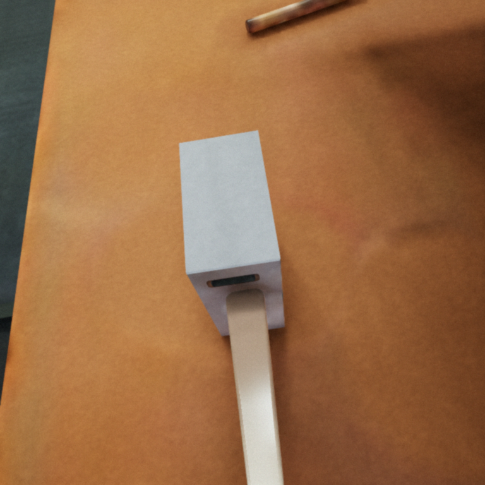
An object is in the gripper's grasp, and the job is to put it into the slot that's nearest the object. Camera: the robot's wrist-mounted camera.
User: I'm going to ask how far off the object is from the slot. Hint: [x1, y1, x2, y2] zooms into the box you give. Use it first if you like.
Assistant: [150, 240, 360, 450]
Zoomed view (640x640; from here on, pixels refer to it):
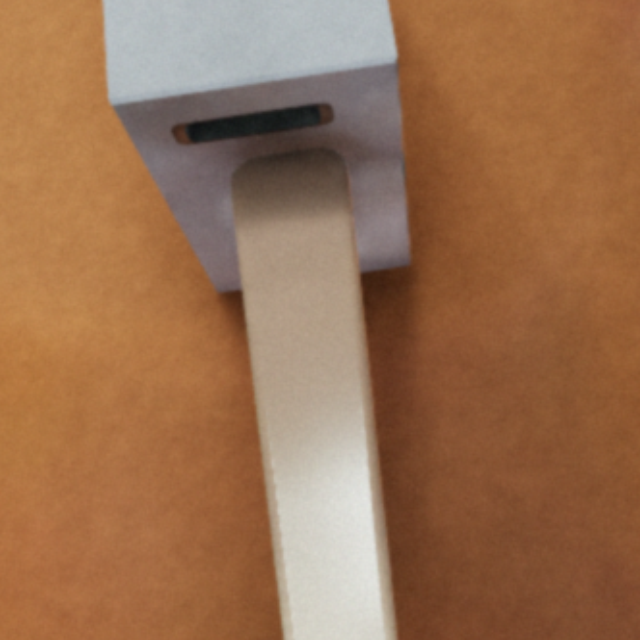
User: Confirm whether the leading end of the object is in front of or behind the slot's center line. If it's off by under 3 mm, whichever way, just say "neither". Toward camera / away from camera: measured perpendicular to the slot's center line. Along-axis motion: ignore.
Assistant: Behind
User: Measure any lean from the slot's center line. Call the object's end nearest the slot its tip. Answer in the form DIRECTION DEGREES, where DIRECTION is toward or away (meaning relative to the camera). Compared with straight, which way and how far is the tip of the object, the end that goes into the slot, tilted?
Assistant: away 21.5
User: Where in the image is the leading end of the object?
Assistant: x=287, y=158
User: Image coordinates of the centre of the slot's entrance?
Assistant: x=253, y=124
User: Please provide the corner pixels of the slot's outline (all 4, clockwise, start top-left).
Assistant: x=182, y=125, x=318, y=105, x=322, y=123, x=190, y=142
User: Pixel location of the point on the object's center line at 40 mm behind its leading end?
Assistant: x=330, y=539
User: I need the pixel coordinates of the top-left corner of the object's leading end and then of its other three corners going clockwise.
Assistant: x=231, y=156, x=338, y=140, x=342, y=160, x=236, y=176
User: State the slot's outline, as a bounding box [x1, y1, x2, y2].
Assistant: [182, 105, 322, 142]
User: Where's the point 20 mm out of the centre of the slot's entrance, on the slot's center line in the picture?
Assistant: x=275, y=327
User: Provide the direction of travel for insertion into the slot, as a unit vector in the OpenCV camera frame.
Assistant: [-0.11, -0.87, 0.48]
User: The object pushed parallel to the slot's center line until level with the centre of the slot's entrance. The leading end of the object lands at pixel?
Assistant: x=285, y=140
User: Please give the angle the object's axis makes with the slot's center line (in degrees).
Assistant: 21.5°
